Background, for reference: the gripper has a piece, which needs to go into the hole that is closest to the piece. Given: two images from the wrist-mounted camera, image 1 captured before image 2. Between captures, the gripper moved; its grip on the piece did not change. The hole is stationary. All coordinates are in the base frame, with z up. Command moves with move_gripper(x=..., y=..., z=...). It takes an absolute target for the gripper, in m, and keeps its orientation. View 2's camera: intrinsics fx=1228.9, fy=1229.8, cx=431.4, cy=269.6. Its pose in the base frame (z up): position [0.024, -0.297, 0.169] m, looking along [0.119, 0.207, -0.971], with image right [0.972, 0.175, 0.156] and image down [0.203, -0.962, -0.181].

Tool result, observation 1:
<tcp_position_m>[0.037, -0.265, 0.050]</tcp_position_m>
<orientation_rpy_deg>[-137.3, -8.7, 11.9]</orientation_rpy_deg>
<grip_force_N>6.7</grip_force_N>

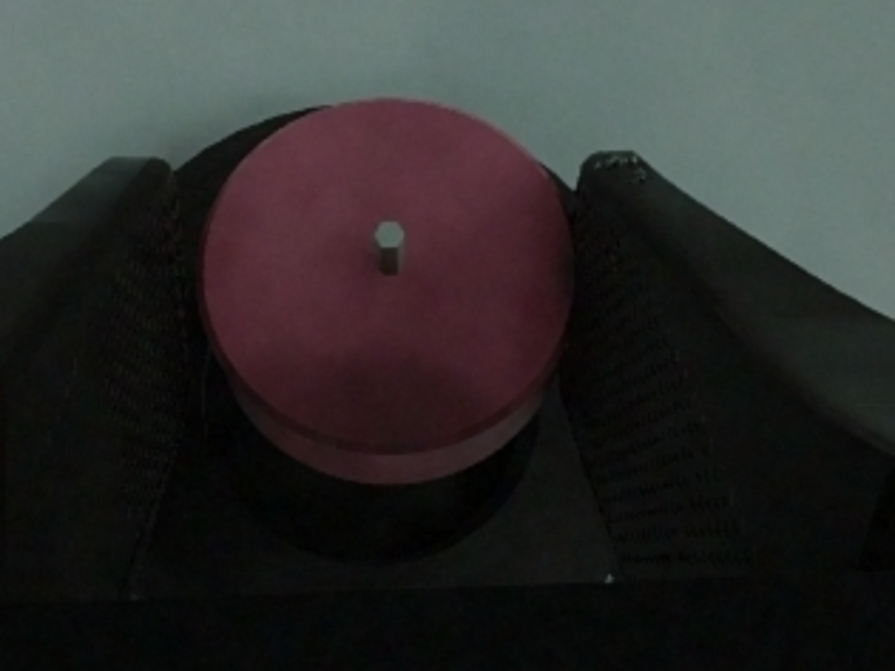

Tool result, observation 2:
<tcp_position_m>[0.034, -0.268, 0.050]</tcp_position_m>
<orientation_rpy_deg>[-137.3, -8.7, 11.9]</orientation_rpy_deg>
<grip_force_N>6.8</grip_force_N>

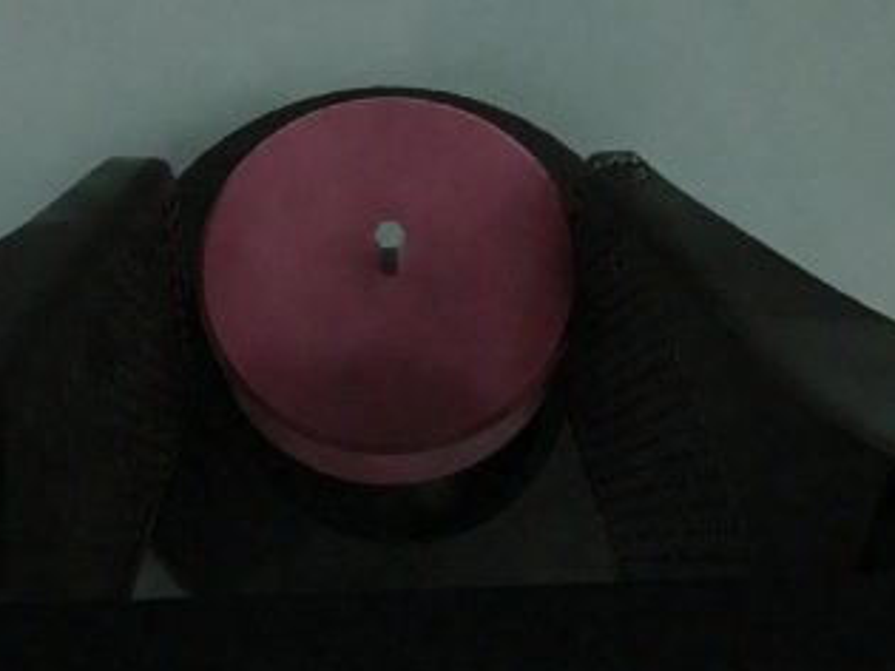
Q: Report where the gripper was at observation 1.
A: [0.037, -0.265, 0.050]
